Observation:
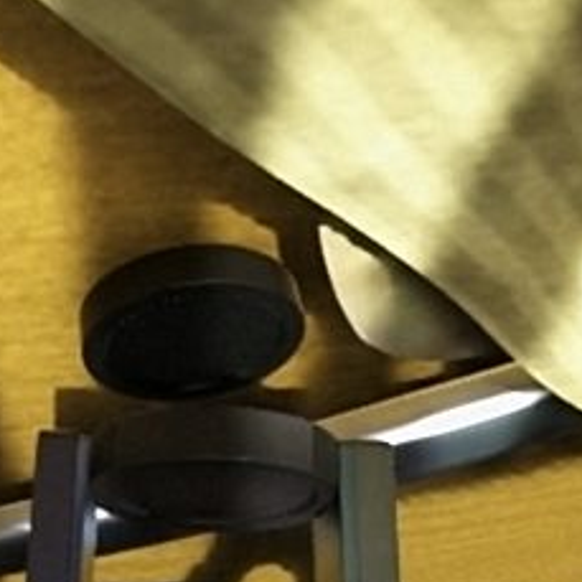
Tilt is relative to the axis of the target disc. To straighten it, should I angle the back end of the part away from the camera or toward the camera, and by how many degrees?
Toward the camera, 5 degrees

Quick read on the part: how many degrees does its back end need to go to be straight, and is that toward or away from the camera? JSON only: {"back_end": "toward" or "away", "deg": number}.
{"back_end": "toward", "deg": 5}

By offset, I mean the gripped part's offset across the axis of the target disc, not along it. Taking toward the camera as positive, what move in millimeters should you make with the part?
-5.9 mm

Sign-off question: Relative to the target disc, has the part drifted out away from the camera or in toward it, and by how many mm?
In toward the camera, 5.9 mm

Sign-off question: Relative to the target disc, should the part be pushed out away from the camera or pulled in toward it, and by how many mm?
Out away from the camera, 5.9 mm

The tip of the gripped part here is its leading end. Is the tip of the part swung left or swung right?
It's swung right.
